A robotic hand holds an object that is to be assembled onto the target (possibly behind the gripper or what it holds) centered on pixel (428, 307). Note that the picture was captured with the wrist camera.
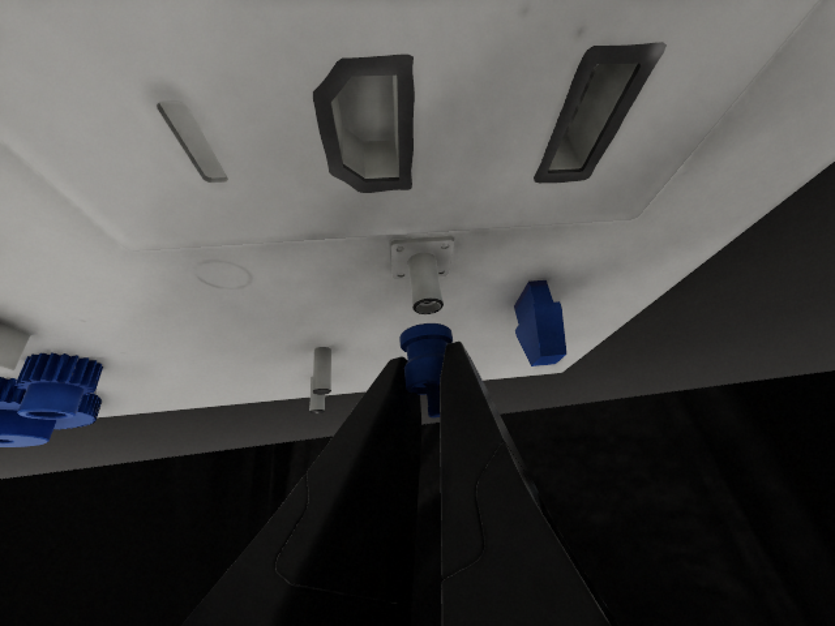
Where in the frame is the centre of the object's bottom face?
(425, 334)

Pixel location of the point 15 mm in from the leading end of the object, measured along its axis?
(432, 387)

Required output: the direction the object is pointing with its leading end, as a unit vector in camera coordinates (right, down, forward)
[-0.10, -0.88, 0.46]

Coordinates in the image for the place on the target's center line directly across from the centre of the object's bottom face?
(430, 326)

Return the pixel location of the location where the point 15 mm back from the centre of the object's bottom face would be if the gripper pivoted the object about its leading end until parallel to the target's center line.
(432, 387)

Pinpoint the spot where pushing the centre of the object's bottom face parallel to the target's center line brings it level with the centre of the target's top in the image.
(423, 315)

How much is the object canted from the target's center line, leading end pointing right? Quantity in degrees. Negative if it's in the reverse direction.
0

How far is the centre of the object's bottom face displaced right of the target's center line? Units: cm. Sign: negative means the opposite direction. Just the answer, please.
-0.17

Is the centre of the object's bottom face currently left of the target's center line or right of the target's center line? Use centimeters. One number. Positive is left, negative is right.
0.17

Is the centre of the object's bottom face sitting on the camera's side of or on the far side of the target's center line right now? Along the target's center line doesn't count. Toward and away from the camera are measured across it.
far side

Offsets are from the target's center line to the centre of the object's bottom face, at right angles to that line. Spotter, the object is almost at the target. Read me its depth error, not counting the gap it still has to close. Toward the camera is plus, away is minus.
-4.5 mm
